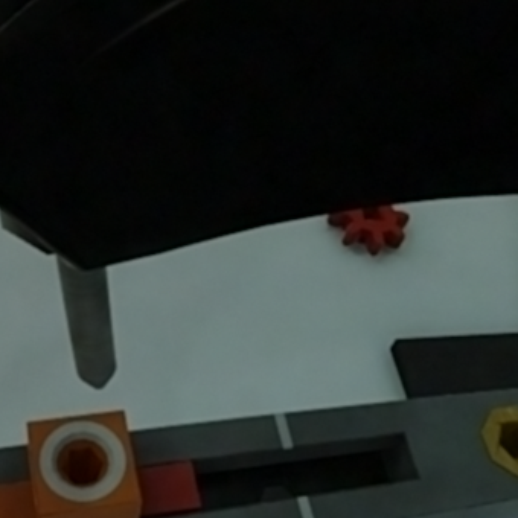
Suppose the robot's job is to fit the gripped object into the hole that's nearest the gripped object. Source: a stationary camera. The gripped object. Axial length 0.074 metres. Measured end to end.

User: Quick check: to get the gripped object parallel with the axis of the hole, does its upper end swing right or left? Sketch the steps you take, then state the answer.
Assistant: Leading end at x=99, y=384
20 mm back along its center line: x=87, y=305
If it were straight, that would be at x=107, y=302
The difference has a component of 19.9 px left
At about 7.69 px/mm, that's 19.9 / 7.69 = 2.6 mm
Its upper end leans asin(2.6 / 20) = 7° that way, so its leading end points right
Final answer: right
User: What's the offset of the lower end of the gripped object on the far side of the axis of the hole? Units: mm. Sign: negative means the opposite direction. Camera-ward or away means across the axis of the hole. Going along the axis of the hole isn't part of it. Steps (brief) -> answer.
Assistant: Leading end at x=99, y=384, hole at x=82, y=460
Gap along the axis ≈ 24.6 mm
Pushed straight in, it lands at x=93, y=459
Its miss has a component of 1.7 px farther from the camera
Scale that way ≈ 5.28 px/mm
Offset = 1.7 / 5.28 = 0.3 mm
Final answer: +0.3
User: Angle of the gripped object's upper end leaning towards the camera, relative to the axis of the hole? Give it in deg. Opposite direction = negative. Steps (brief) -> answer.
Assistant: Leading end at x=99, y=384
20 mm back along its center line: x=87, y=305
If it were straight, that would be at x=107, y=302
The difference has a component of 3.7 px closer to the camera
At about 6.39 px/mm, that's 3.7 / 6.39 = 0.6 mm
Its upper end leans asin(0.6 / 20) = 2° that way, so its leading end points farther from the camera
Final answer: +2
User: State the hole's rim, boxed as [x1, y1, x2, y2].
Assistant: [54, 434, 111, 487]
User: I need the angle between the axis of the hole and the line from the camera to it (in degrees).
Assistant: 26°
